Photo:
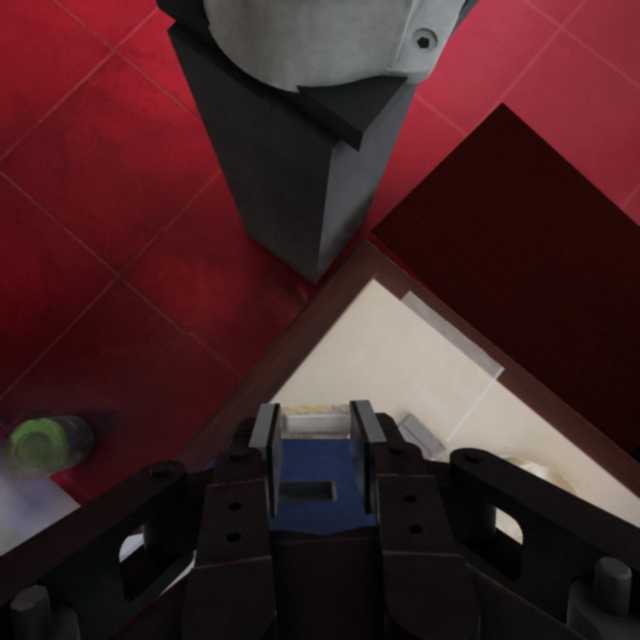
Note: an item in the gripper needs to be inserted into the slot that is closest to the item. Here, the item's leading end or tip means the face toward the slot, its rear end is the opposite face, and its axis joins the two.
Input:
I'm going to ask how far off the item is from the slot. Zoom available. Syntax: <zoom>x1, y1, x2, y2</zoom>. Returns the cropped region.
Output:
<zoom>230, 380, 410, 560</zoom>
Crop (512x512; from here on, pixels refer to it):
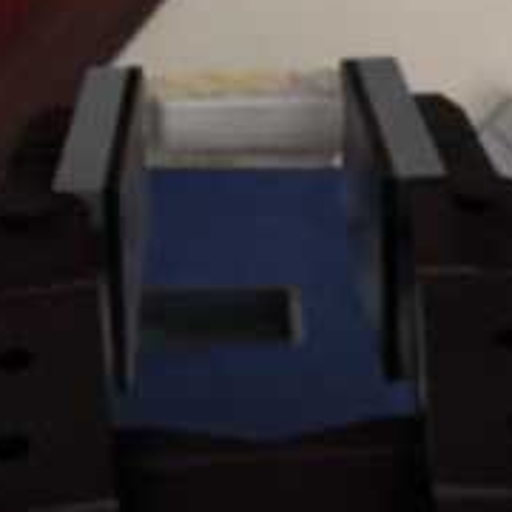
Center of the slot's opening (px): (185, 316)
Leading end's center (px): (240, 157)
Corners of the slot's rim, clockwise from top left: (82, 293), (288, 287), (293, 341), (76, 348)
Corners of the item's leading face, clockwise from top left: (145, 146), (332, 138), (338, 169), (144, 177)
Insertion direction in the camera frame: [-0.01, 0.93, 0.37]
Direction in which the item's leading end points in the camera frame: [0.00, 0.91, 0.41]

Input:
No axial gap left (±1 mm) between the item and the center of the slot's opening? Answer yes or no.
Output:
No
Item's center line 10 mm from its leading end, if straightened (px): (240, 92)
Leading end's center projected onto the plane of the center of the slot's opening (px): (240, 360)

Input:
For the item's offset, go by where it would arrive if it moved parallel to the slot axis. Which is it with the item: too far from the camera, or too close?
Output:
Too close to the camera, 8.5 mm.

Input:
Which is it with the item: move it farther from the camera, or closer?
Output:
Move it farther from the camera, 8.5 mm.

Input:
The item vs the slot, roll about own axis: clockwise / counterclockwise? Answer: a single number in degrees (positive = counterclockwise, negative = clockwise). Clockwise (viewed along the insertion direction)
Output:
+2

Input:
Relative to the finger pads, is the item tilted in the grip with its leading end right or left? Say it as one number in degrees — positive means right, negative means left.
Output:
-1

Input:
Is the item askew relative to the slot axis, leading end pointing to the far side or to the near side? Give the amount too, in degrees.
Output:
2° to the far side
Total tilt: 2°
